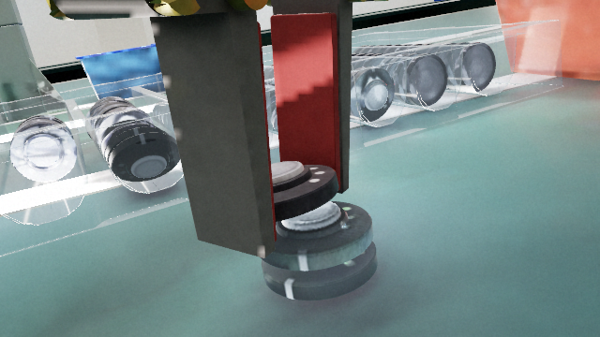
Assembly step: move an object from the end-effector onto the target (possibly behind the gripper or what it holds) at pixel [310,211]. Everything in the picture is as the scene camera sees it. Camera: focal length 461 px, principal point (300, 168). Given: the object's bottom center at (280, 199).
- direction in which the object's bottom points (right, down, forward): [0.22, 0.94, 0.25]
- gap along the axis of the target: 0.42 cm
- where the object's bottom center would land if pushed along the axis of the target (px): (283, 212)
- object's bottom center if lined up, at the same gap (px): (308, 198)
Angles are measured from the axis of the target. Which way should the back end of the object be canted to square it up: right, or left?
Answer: It should be canted right.
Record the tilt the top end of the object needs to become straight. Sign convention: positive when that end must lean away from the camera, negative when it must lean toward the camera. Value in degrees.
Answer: -4°
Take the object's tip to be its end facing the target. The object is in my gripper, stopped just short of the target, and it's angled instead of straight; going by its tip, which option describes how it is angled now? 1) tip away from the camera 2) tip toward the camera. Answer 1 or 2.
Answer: 2
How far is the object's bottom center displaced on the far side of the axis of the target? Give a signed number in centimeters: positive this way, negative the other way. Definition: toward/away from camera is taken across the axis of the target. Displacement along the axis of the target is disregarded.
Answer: 0.24
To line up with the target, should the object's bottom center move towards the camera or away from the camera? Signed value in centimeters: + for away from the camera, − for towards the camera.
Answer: -0.24
